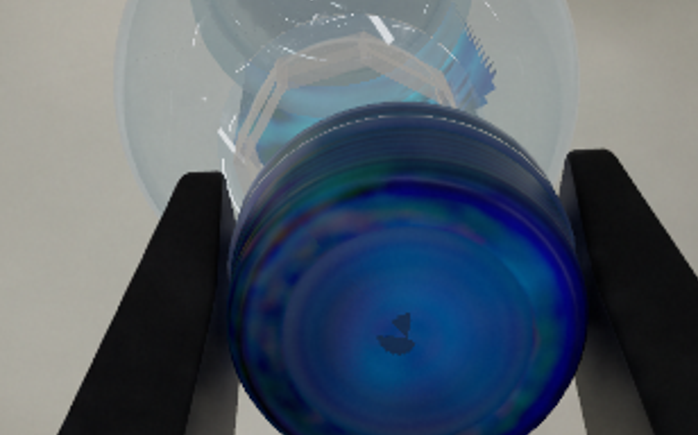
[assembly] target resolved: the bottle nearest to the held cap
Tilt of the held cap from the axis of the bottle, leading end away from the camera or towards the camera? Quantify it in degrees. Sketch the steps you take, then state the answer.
Leading end at (398, 254)
10 mm back along its center line: (403, 305)
If it were straight, that would be at (406, 295)
The difference has a component of 10.2 px away from the camera
At about 10.15 px/mm, that's 10.2 / 10.15 = 1.0 mm
Its tail end leans asin(1.0 / 10) = 6° that way, so its leading end points towards the camera
Answer: 6° towards

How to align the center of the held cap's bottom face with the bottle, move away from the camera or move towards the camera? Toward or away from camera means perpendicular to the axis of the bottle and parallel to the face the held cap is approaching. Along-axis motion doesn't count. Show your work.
Leading end at (398, 254), bottle at (355, 172)
Gap along the axis ≈ 20.6 mm
Pushed straight on, it lands at (385, 187)
Its miss has a component of 19.4 px away from the camera
Scale that way ≈ 8.39 px/mm
Offset = 19.4 / 8.39 = 2.3 mm
Answer: towards

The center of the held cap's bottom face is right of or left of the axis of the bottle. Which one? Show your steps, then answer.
Leading end at (398, 254), bottle at (355, 172)
Gap along the axis ≈ 20.6 mm
Pushed straight on, it lands at (385, 187)
Its miss has a component of 27.7 px right
Scale that way ≈ 8.87 px/mm
Offset = 27.7 / 8.87 = 3.1 mm
Answer: right

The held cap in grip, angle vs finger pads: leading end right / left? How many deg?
0°

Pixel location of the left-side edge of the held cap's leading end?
(236, 276)

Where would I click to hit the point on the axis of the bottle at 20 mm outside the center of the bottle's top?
(362, 235)

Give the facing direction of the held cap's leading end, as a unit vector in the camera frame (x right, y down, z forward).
[0.04, -0.44, 0.90]

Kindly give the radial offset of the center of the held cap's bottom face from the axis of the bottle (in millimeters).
3.9

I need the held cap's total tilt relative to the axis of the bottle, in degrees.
6
